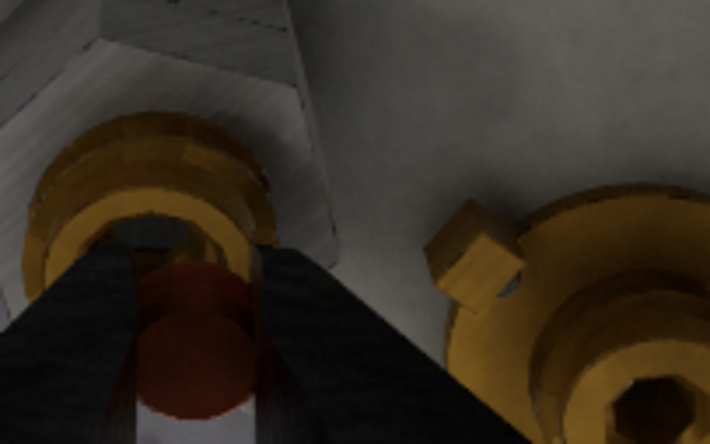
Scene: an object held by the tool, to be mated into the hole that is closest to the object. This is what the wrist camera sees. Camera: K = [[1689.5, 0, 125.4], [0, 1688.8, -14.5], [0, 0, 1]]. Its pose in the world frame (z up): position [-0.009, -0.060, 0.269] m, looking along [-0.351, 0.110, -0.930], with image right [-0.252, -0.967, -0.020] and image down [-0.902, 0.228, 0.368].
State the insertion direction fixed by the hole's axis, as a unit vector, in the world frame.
[0.00, 0.00, -1.00]

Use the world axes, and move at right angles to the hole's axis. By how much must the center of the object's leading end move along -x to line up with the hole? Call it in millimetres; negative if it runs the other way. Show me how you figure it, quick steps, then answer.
Move right ≈ -3.5 mm, along [-0.24, -0.97, 0.00]
Move to the far side ≈ 5.7 mm, along [-0.97, 0.24, 0.00]
x: -3.5 × -0.24 + 5.7 × -0.97 = -4.7 mm
So: 4.7

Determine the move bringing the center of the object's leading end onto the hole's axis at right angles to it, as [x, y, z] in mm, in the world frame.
[-4.7, 4.7, 0.0]

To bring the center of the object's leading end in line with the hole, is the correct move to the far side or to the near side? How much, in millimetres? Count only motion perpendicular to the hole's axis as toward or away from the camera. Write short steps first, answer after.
Leading end at [191, 317], hole at [151, 284]
Gap along the axis ≈ 14.5 mm
Pushed straight in, it lands at [189, 228]
Its miss has a component of 55.2 px to the near side
Scale that way ≈ 9.67 px/mm
Offset = 55.2 / 9.67 = 5.7 mm
So: 5.7 mm to the far side

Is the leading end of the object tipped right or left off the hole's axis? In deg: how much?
1° left

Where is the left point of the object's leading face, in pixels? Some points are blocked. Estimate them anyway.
[118, 318]

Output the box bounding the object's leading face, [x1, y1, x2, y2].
[118, 253, 265, 380]

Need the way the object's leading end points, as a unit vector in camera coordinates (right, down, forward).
[0.01, -0.35, 0.94]

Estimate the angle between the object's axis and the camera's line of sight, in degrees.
32

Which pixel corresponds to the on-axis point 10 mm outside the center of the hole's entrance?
[150, 346]

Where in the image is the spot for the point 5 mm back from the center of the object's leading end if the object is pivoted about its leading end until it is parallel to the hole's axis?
[192, 352]
